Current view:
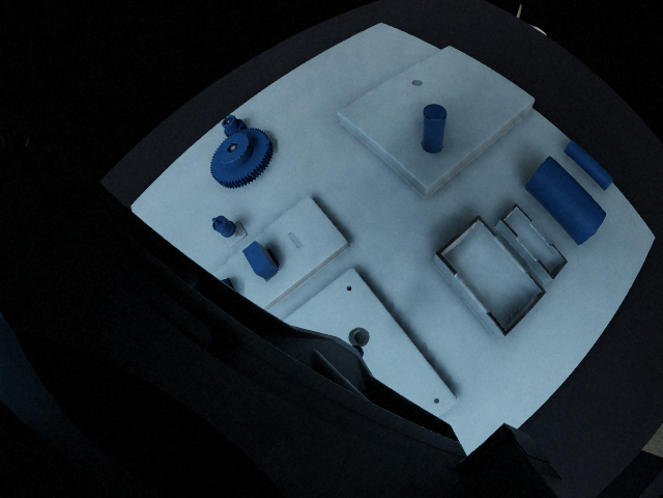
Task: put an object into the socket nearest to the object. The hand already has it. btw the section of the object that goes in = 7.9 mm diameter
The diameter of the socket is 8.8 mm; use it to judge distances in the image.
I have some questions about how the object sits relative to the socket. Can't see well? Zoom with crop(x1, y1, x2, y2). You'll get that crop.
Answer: crop(310, 290, 420, 400)
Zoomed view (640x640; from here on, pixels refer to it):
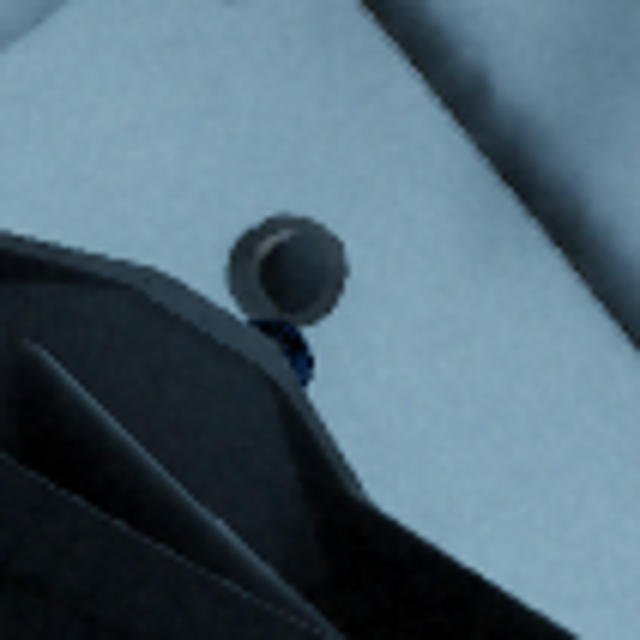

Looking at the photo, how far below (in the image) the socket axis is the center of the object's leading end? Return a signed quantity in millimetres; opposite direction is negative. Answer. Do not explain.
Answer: +8.3
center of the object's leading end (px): (271, 363)
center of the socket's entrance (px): (286, 273)
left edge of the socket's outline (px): (245, 273)
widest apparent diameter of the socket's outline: 83 px
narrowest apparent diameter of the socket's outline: 81 px
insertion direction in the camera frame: [0.24, 0.31, 0.92]
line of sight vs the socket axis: 8°

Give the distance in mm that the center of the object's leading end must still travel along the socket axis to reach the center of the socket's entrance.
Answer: Can't tell exactly when looking along the axis: probably 18 to 37 mm. A side view would settle it.
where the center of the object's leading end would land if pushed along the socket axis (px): (320, 350)
